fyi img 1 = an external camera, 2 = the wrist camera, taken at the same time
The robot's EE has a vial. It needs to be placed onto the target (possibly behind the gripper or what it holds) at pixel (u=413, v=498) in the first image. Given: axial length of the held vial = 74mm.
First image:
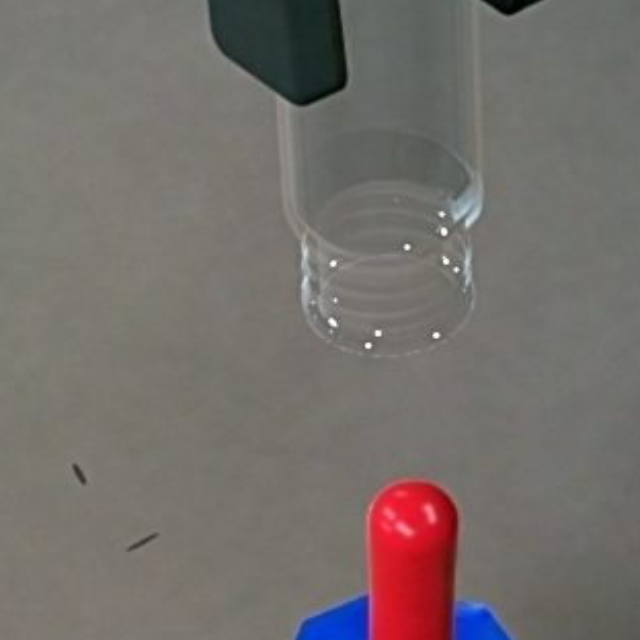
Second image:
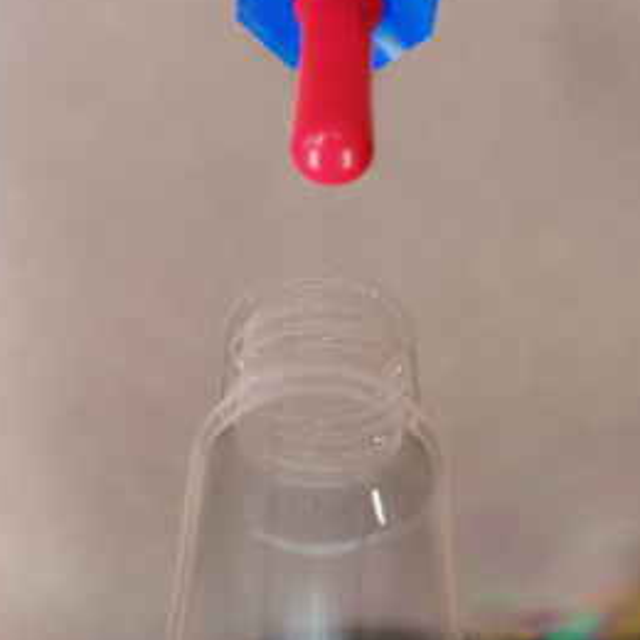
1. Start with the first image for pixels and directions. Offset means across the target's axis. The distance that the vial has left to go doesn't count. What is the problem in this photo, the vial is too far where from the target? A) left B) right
A
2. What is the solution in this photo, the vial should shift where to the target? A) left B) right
B
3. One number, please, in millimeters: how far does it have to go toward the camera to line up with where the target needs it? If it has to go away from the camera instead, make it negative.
+5 mm
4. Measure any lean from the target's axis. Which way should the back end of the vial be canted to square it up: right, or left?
It should be canted right.
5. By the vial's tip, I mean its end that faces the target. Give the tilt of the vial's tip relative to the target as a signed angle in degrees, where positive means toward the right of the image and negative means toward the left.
+2°
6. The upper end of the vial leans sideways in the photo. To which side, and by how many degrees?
Left, 2°
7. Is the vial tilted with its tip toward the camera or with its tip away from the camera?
It's tilted 6° with its tip toward the camera.
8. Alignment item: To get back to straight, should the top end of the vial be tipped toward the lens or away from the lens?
The top end should be tipped 6° toward the lens.
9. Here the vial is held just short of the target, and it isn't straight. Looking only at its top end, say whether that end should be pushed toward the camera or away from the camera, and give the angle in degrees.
Toward the camera, 6°
